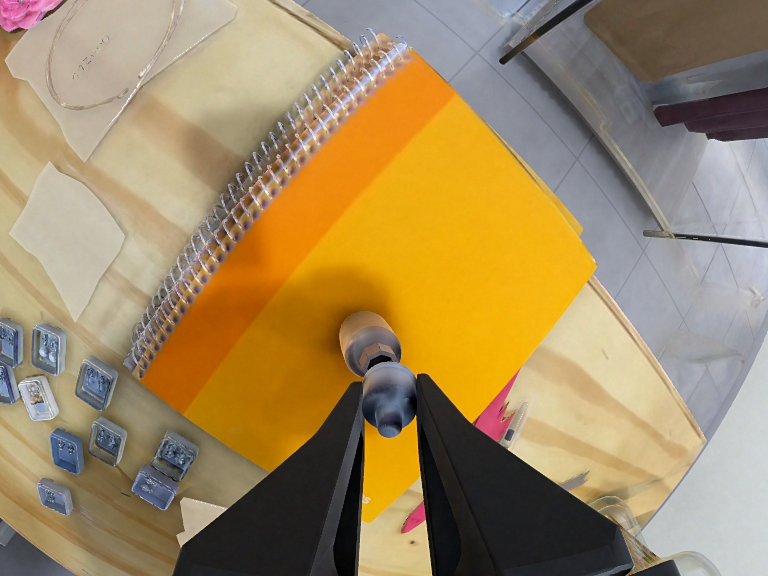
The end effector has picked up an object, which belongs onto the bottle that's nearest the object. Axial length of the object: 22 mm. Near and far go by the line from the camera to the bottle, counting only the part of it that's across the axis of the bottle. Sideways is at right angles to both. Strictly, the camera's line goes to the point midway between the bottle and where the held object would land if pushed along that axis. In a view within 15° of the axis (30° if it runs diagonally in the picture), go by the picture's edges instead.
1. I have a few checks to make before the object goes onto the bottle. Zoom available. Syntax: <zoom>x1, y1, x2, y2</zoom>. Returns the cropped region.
<zoom>330, 320, 470, 460</zoom>
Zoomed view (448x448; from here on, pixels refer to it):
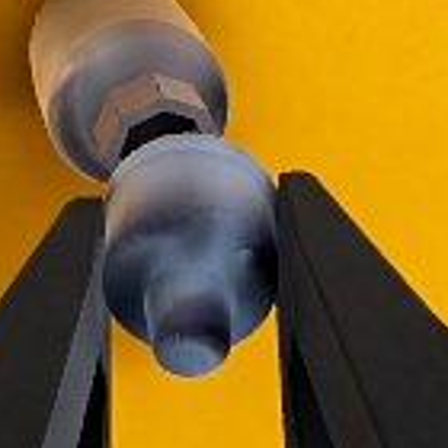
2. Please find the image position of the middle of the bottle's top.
[165, 154]
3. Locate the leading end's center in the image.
[192, 209]
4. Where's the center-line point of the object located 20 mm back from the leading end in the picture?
[192, 340]
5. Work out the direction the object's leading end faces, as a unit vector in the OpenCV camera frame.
[0.01, -0.30, 0.95]
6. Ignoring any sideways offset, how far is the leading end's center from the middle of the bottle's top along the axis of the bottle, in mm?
12.6 mm
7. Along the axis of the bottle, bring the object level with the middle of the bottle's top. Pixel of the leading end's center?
[167, 160]
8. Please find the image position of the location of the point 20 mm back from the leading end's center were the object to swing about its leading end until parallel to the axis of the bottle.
[244, 311]
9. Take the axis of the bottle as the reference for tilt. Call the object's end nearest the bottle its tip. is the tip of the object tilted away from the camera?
no
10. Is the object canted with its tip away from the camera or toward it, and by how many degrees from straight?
Tip toward the camera, 2°
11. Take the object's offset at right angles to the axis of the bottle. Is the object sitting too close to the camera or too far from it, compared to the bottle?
Too far
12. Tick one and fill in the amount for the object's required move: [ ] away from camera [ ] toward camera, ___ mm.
Toward camera, 0.7 mm
